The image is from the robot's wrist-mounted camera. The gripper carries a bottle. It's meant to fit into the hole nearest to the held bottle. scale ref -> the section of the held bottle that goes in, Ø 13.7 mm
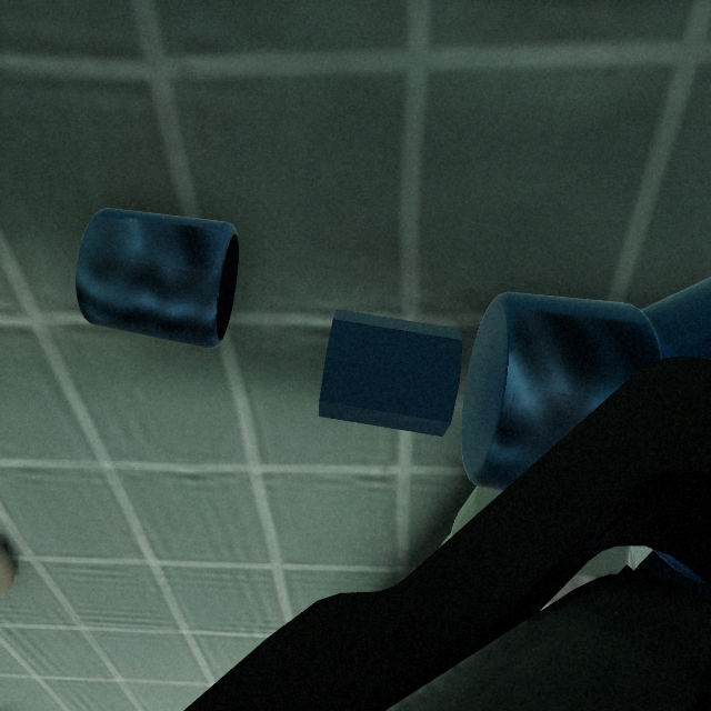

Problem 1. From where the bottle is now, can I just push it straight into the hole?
Not yet. Tilt the bottle's tail end 4.4° away from the camera, pivoting on its leading end. Move the bottle 8.2 mm up in the image and 10.7 mm away from the camera. Then slide it straight in.

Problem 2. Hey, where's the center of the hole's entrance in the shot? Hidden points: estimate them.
[228, 287]

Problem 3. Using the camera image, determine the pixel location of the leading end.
[327, 362]

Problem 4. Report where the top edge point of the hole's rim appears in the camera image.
[236, 234]

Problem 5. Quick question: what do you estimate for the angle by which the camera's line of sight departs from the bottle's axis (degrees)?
87.5°

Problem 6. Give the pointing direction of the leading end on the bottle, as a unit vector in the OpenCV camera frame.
[-0.99, -0.16, 0.00]

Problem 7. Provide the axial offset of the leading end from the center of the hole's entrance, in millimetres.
16.1 mm

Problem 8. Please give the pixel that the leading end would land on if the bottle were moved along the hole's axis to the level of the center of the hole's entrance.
[207, 343]

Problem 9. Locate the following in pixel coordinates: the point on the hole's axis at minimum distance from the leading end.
[333, 304]

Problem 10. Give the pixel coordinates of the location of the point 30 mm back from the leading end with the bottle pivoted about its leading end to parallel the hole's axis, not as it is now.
[541, 395]
